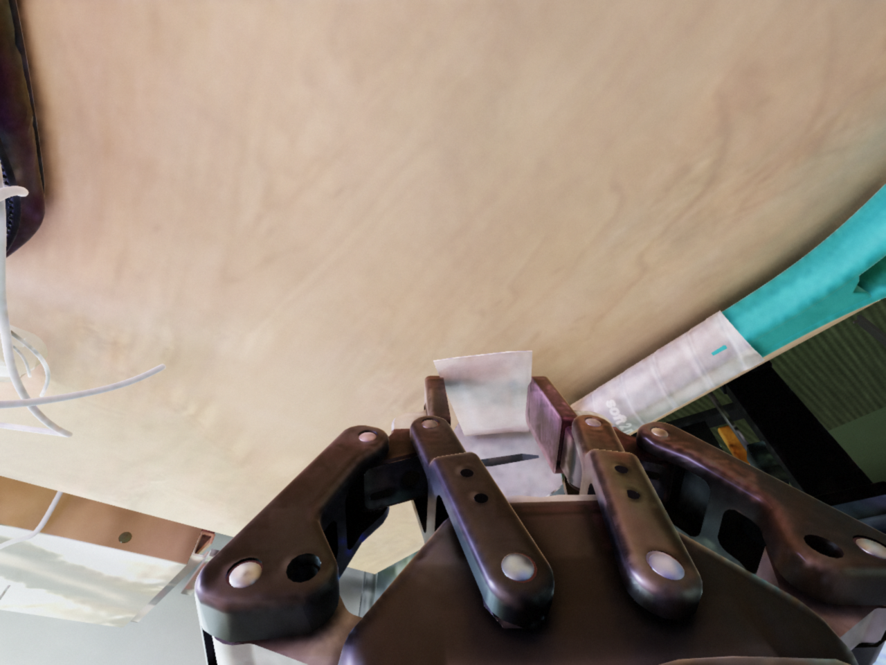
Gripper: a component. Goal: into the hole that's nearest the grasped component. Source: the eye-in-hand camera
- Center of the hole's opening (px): [501, 460]
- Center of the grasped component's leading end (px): [496, 433]
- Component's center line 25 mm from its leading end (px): [493, 418]
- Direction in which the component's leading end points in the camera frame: [0.17, 0.50, 0.85]
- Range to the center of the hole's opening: 22.9 cm
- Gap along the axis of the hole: 1 mm
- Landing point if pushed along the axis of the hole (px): [496, 434]
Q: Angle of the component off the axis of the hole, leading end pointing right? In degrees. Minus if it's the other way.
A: 0
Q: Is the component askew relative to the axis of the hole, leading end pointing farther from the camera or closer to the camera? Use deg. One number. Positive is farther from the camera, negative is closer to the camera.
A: 18
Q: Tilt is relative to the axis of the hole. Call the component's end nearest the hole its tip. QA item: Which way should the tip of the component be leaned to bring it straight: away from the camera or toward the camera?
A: The tip should be leaned 18° toward the camera.
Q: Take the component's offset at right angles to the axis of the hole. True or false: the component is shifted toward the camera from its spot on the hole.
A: False
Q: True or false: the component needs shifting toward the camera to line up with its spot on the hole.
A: True
